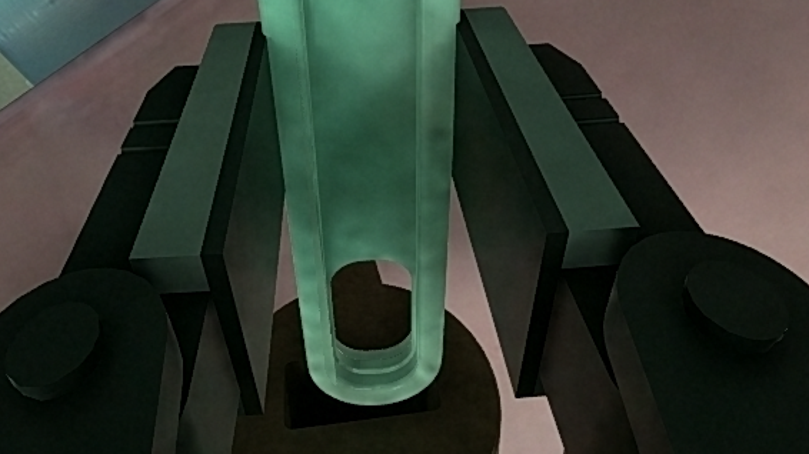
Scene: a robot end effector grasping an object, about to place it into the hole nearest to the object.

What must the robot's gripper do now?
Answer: Twist the object 4.4° counterclockwise, as seen from its back end. Shift the object 2.7 mm left and 2.2 mm away from the camera. Then slide it straight in.
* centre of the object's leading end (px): [375, 386]
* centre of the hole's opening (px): [359, 384]
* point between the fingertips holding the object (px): [365, 106]
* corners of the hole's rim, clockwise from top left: [283, 362], [426, 345], [443, 409], [283, 430]
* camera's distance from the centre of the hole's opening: 11.5 cm
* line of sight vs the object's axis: 35.9°
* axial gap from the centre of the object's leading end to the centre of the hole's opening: 2.5 mm
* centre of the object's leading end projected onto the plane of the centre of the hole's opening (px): [375, 396]
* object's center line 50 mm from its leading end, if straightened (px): [366, 127]
